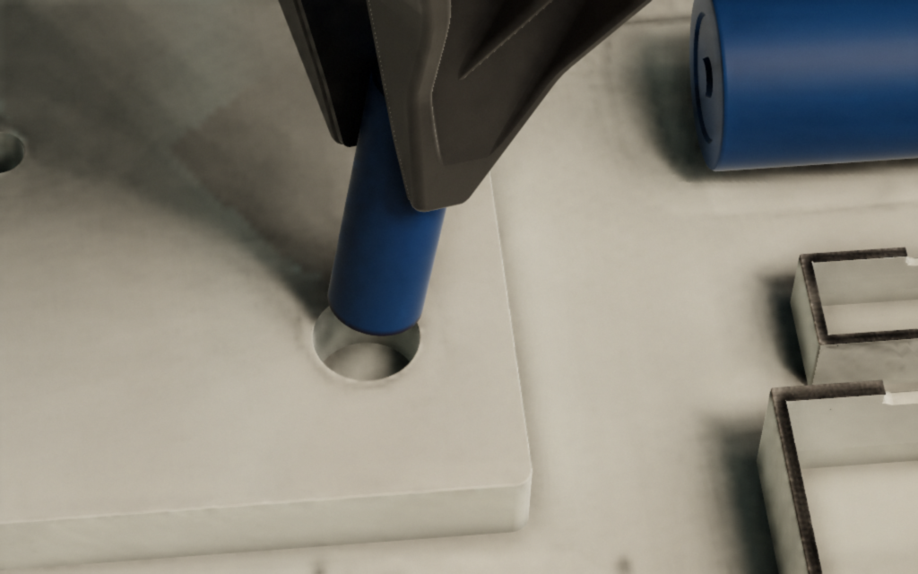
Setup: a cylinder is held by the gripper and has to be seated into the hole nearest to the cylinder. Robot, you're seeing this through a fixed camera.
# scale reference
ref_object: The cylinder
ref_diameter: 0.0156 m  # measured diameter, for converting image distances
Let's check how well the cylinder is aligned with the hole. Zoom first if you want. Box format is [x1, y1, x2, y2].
[260, 160, 550, 450]
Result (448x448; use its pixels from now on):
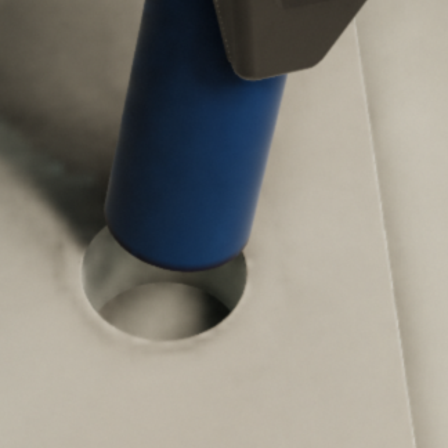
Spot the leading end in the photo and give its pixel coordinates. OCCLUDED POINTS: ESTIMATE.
[177, 220]
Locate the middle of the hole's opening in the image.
[164, 272]
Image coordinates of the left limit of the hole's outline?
[81, 272]
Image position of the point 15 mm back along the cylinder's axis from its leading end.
[199, 119]
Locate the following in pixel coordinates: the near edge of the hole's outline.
[164, 339]
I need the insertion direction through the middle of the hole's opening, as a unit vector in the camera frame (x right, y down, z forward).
[-0.02, 0.60, 0.80]
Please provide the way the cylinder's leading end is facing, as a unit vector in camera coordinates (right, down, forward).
[-0.17, 0.70, 0.70]
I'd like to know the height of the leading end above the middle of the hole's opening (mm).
5.2
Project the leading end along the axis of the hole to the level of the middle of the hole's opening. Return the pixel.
[177, 250]
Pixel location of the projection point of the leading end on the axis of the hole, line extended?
[163, 242]
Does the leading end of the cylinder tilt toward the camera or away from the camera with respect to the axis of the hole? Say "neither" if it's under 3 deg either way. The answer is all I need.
Toward
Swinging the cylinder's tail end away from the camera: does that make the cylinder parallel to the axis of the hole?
No
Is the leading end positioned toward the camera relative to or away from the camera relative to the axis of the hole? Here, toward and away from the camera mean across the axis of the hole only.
Away
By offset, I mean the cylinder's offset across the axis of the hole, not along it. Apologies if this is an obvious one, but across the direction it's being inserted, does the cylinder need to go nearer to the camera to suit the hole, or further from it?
nearer
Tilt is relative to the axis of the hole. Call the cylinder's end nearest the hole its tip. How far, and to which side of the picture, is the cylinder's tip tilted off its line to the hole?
9° to the left
